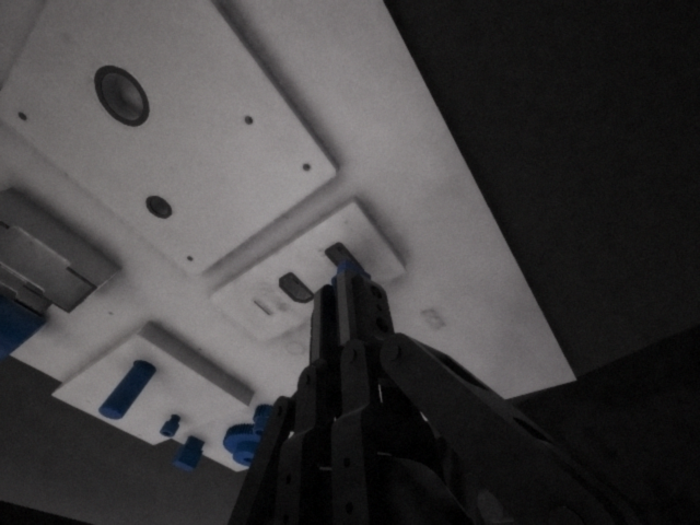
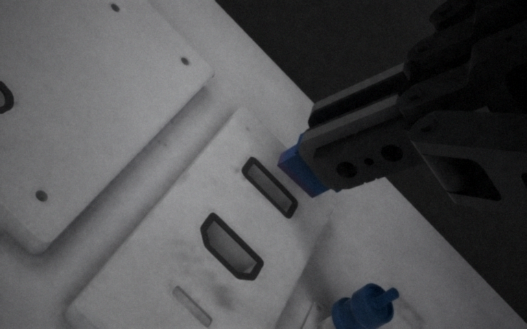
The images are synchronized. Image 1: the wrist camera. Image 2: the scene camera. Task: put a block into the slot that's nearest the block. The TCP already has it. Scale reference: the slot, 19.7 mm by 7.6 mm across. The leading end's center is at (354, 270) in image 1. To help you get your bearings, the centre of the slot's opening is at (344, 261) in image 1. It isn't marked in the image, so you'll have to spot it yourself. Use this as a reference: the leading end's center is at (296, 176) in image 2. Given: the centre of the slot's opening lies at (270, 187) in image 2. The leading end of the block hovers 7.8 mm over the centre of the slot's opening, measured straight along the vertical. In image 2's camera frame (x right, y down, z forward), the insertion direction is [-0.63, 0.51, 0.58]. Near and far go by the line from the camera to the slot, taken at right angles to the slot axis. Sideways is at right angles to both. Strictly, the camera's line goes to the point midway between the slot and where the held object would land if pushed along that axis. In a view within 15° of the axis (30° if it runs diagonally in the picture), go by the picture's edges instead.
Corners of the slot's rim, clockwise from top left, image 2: (254, 162), (293, 201), (286, 213), (246, 172)

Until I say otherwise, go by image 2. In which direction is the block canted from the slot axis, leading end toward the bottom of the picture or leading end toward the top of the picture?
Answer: Up

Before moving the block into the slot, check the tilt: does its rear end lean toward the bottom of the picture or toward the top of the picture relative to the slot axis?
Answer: Down

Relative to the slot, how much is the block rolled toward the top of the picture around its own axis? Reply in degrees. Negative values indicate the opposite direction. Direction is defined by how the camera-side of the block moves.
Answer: -11.5

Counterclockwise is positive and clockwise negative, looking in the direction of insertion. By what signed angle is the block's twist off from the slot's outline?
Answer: +11.5°
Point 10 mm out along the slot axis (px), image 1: (343, 272)
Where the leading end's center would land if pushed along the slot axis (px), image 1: (355, 261)
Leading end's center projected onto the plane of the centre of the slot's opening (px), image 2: (282, 187)
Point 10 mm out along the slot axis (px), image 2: (289, 172)

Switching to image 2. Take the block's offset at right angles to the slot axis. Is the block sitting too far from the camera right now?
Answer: Yes
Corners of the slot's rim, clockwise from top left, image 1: (328, 252), (339, 245), (360, 270), (349, 276)
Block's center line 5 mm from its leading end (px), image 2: (307, 170)
